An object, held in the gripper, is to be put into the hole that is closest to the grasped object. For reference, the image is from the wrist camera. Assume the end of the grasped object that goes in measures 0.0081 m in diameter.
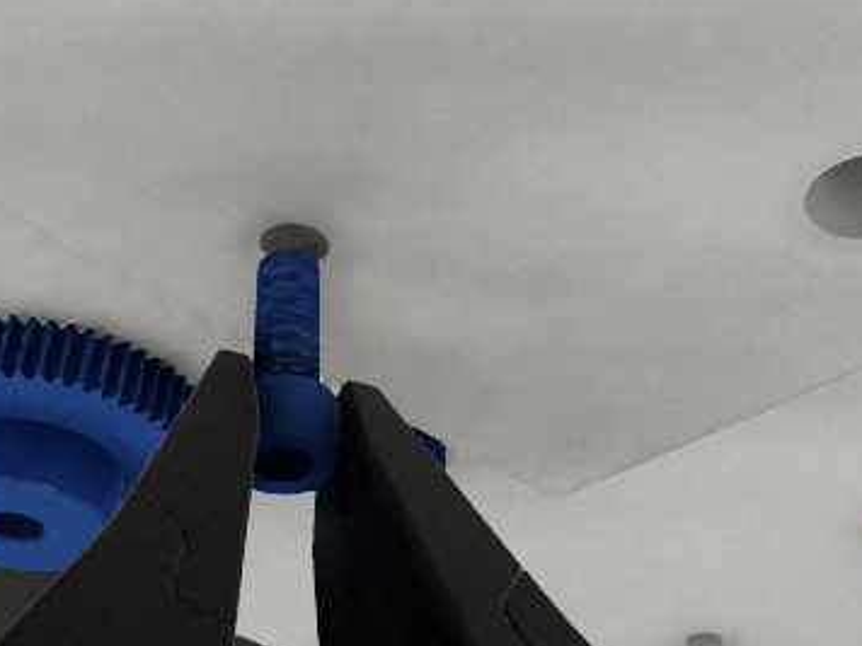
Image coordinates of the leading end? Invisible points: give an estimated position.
(288, 269)
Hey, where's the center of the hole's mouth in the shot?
(294, 245)
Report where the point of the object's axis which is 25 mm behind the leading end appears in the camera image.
(283, 440)
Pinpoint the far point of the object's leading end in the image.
(286, 289)
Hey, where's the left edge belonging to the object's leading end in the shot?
(256, 267)
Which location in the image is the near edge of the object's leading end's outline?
(290, 248)
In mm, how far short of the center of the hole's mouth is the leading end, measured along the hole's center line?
3.6 mm
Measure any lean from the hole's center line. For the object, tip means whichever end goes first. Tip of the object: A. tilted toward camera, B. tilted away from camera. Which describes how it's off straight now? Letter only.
B
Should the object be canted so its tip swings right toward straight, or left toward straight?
Right
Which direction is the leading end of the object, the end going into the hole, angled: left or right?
left
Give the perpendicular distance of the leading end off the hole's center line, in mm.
0.5 mm
